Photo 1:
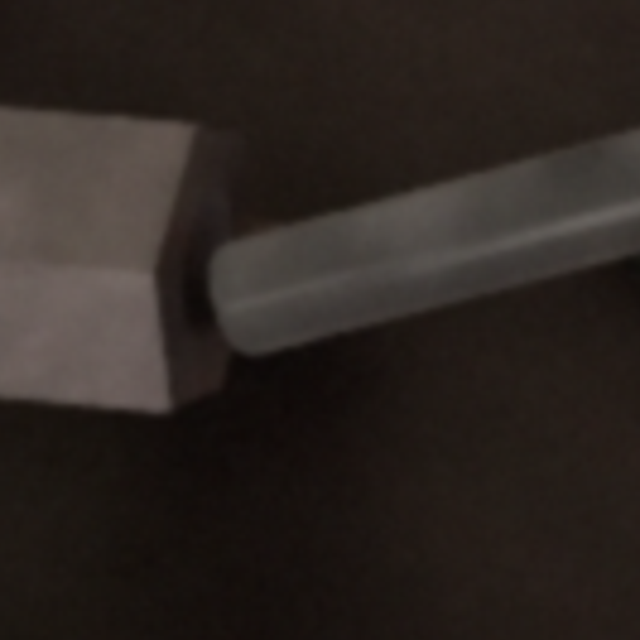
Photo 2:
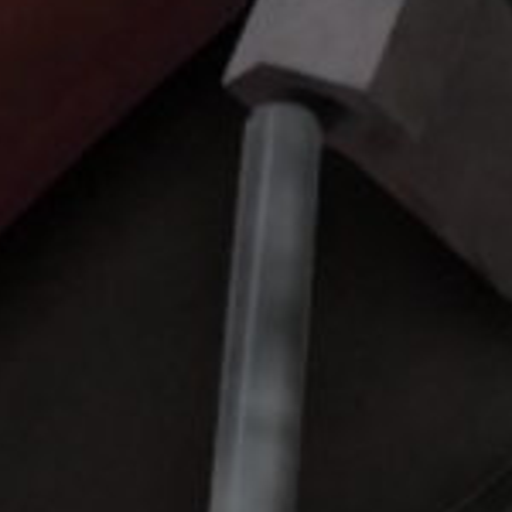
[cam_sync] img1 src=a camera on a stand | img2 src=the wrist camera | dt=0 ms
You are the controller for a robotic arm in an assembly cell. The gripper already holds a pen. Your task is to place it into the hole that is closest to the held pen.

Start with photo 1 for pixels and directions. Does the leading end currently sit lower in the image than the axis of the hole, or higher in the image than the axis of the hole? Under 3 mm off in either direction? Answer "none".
none
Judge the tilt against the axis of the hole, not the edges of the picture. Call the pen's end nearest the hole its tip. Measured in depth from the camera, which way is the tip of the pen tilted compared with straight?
Away from the camera
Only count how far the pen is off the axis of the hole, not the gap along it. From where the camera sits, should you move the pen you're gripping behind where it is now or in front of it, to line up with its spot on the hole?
Behind
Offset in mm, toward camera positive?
1.5 mm
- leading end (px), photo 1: (227, 302)
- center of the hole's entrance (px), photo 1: (209, 263)
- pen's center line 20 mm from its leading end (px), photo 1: (568, 210)
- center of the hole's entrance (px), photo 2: (318, 112)
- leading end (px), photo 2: (283, 119)
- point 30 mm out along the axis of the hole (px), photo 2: (199, 422)
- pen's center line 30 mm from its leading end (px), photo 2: (258, 432)
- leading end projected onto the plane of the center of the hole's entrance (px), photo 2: (290, 102)
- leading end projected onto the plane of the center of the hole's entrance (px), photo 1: (197, 300)
